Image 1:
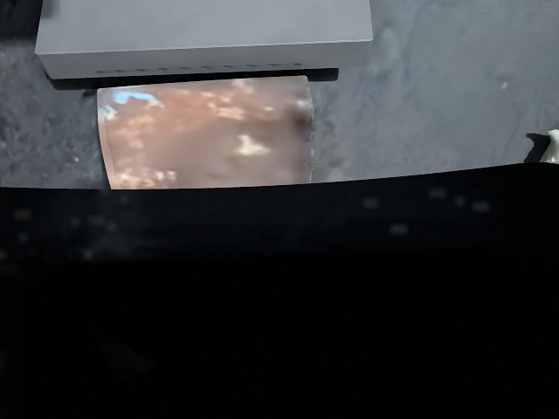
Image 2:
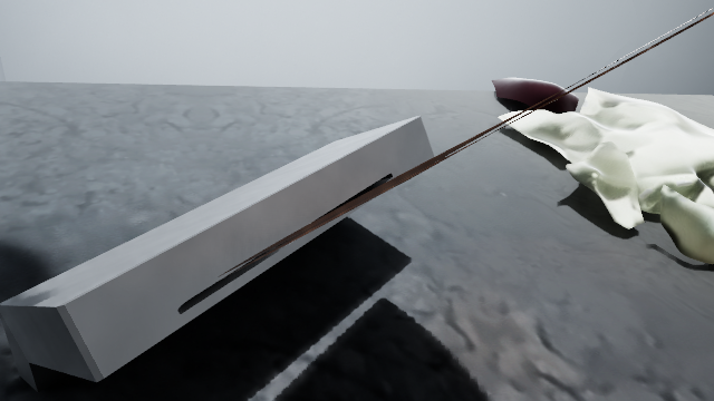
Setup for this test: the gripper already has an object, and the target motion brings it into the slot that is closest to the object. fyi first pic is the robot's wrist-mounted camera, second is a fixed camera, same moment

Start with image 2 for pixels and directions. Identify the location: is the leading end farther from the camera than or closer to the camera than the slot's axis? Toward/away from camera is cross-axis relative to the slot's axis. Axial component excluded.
Farther
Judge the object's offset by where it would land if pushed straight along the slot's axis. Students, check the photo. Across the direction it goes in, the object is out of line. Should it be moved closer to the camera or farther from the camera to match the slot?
Closer
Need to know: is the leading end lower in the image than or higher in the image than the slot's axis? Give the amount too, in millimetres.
Higher, 1.4 mm
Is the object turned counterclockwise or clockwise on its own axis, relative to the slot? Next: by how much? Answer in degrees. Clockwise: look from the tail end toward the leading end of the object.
Clockwise, 5°
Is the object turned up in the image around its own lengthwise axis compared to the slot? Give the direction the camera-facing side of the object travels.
Yes
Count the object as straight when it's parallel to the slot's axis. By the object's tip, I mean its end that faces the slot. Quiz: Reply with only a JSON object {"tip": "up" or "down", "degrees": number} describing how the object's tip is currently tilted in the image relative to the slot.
{"tip": "down", "degrees": 14}
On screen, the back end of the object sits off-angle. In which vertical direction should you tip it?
Down
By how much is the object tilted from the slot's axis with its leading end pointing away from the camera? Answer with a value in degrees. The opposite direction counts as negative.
-1
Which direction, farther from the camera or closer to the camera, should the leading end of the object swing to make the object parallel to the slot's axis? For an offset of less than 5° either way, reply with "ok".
ok
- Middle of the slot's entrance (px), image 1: (197, 68)
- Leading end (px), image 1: (204, 81)
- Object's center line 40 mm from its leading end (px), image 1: (208, 162)
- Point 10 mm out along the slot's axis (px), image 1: (196, 90)
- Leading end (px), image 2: (331, 219)
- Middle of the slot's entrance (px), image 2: (307, 228)
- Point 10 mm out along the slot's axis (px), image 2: (335, 224)
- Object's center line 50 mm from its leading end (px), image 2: (506, 123)
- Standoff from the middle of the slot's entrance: 6.4 mm
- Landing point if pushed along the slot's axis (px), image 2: (314, 221)
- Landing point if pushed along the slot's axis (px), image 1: (204, 67)
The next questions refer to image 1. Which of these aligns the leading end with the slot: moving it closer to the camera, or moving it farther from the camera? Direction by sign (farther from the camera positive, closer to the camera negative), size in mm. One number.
1.1
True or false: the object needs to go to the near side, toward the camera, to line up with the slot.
False
